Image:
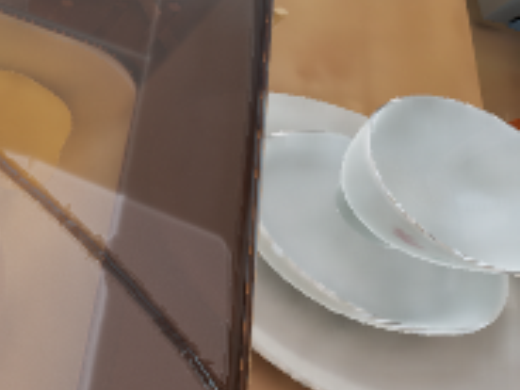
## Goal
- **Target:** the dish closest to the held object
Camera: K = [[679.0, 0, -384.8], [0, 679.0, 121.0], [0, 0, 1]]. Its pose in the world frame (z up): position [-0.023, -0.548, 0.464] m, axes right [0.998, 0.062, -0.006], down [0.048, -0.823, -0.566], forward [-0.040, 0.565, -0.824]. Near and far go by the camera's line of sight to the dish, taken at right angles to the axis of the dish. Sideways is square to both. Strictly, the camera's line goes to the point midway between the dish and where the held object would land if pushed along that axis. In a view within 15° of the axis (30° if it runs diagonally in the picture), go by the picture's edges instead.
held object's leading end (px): (375, 211)
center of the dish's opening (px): (369, 222)
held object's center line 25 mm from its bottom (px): (414, 198)
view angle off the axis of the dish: 52 degrees
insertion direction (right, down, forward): [0.01, 0.57, 0.82]
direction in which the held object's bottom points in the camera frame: [0.00, 0.46, 0.89]
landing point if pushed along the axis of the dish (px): (369, 215)
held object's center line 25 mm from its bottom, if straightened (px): (411, 194)
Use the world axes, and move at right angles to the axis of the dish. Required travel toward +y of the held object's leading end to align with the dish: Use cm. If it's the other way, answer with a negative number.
-0.54
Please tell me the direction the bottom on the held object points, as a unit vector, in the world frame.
[-0.02, 0.13, -0.99]
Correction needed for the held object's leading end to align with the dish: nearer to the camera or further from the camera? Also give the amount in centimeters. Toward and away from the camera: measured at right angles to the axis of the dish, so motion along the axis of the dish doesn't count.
Can't tell exactly from this view: probably between 0.60 cm nearer and 0.50 cm further. A closer look or another angle would help.
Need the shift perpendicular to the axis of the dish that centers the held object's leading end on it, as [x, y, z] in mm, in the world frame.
[-2.5, -5.4, 0.0]
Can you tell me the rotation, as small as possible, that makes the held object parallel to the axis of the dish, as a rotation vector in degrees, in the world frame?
[-7, -1, 0]
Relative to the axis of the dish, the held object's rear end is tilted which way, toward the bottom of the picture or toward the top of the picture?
down
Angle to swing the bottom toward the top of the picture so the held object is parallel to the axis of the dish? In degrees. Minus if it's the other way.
-7
